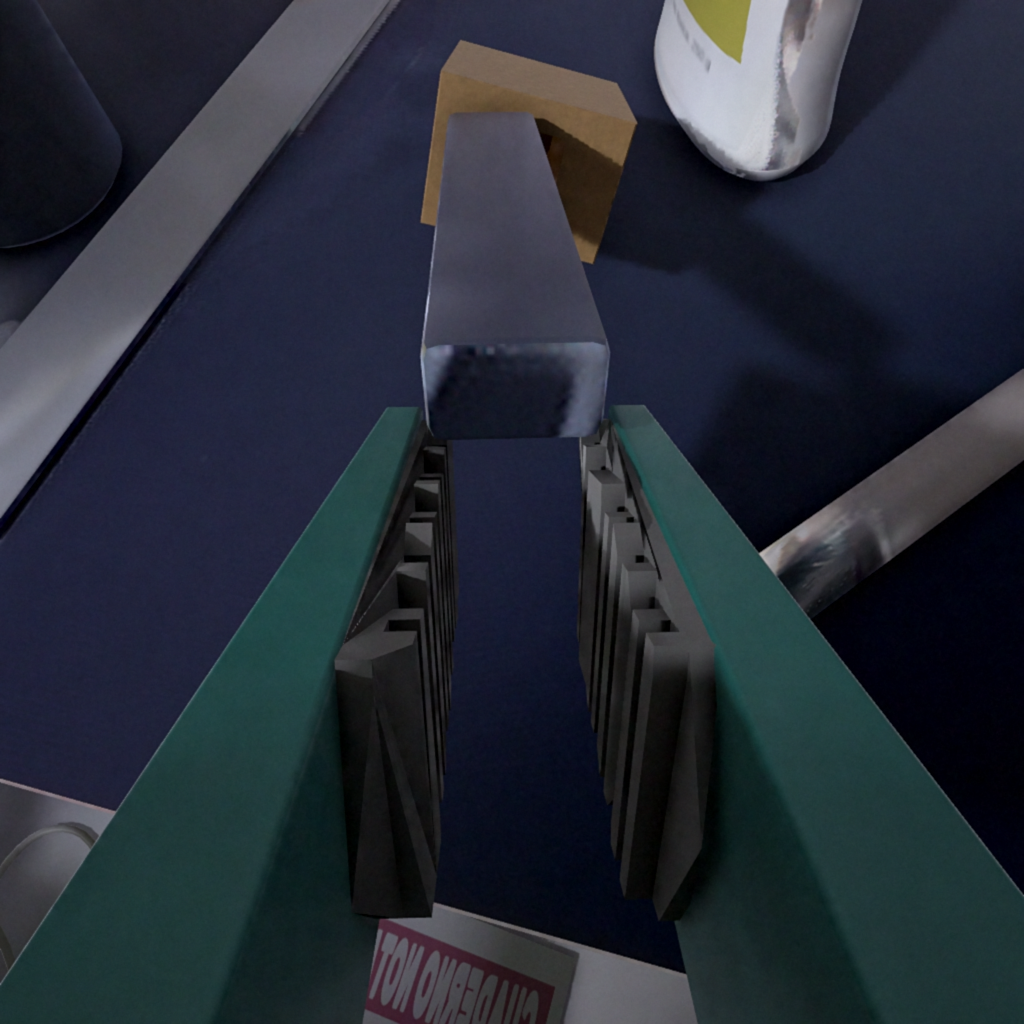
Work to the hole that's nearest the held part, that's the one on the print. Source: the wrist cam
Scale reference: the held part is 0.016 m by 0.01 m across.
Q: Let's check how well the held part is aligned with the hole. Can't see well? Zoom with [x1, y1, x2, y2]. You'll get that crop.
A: [330, 10, 600, 280]
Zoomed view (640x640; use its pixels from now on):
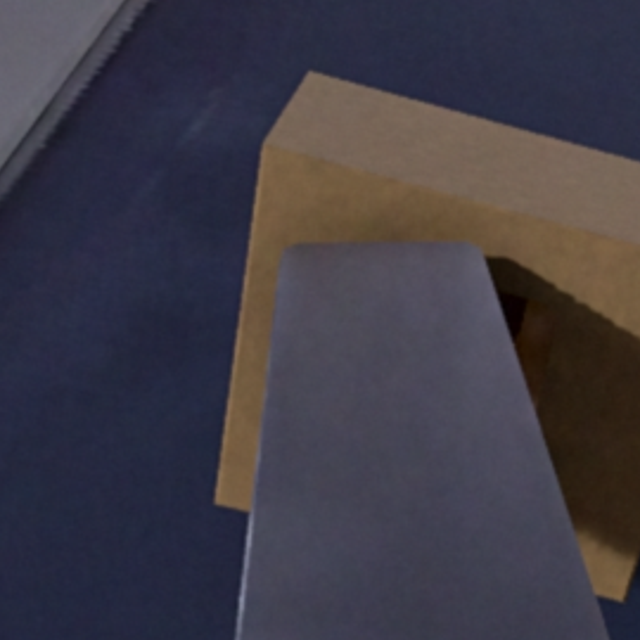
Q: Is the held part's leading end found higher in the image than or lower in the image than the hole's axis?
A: higher
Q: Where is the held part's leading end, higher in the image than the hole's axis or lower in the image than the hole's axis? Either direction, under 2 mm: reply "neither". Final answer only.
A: higher
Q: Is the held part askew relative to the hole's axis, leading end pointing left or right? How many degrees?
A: 4° left
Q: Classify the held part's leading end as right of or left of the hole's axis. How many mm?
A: 3.9 mm left
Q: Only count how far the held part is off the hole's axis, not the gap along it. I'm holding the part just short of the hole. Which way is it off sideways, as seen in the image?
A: Left.
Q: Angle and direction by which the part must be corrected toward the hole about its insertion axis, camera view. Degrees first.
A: 13° clockwise
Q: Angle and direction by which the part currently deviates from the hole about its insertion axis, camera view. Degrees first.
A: 13° counterclockwise
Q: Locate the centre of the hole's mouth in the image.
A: [433, 361]
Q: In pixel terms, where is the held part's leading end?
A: [382, 311]
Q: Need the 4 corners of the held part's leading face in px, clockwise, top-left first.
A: [277, 240], [485, 238], [482, 379], [285, 381]
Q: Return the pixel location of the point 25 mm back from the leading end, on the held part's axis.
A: [391, 400]
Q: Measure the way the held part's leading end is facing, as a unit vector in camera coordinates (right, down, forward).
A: [-0.05, -0.65, 0.76]
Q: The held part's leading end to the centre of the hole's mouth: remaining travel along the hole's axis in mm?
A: Unclear from nearly end-on: roughly 0 to 15 mm. A side view would help.
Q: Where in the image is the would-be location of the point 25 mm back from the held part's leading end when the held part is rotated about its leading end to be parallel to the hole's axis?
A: [364, 401]
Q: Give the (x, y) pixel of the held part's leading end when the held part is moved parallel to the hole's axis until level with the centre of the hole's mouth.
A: [385, 300]
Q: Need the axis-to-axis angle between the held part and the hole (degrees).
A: 4
